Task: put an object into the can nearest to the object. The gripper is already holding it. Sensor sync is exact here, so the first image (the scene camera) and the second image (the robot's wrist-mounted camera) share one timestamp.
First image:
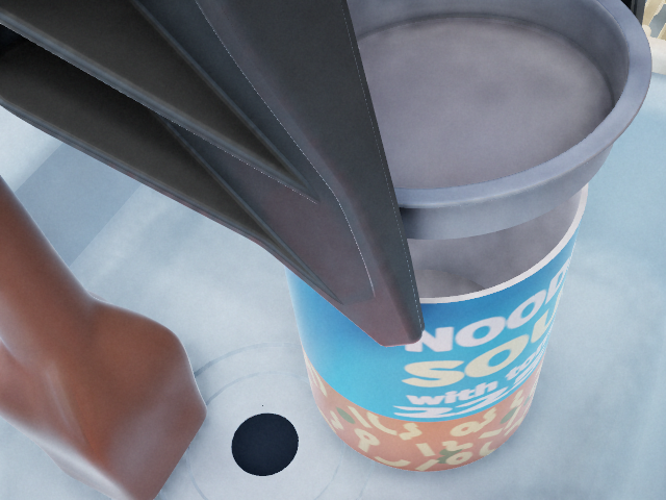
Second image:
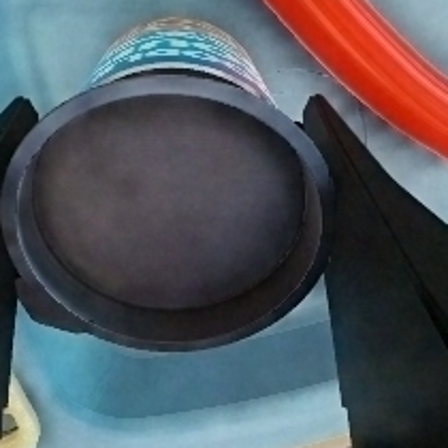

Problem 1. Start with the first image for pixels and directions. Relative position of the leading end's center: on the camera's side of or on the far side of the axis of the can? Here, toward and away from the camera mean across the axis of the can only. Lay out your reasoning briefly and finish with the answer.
The first image: leading end at x=442, y=115, can at x=424, y=170
The second image: leading end at x=169, y=205, can at x=173, y=188
Let g be the gap along the axis, d the offset away from the first image's camera, and s the offset to the right in the first image
s ≈ 3.0 mm
In the first image it looks 9.7 mm out along the axis: 0.67 g + 0.74 d - 0.01 s = 9.7
In the second image it looks -0.7 mm across the axis (right is positive): -0.78 d - 0.63 s = -0.7
Solving: g = 16.2 mm, d = -1.5 mm
So: Camera's side

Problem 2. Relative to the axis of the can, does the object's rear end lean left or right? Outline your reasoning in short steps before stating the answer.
Leading end at x=442, y=115
10 mm back along its center line: x=438, y=68
If it were straight, that would be at x=443, y=71
The difference has a component of 5.6 px left
At about 6.03 px/mm, that's 5.6 / 6.03 = 0.9 mm
Its rear end leans asin(0.9 / 10) = 5° that way, so its leading end points right
So: Left

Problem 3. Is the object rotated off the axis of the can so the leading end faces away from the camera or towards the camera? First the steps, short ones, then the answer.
If it were straight, the object would be seen about 46° from end-on
It's seen about 51° from end-on
Its rear end leans 51 - 46 = 5° away from the camera, so its leading end points towards the camera
So: Towards
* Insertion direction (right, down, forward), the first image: [0.08, 0.59, 0.80]
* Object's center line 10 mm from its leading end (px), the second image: x=168, y=231
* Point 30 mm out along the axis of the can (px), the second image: x=171, y=250
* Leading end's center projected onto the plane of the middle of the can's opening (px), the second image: x=170, y=176
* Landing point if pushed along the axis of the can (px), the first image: x=439, y=176
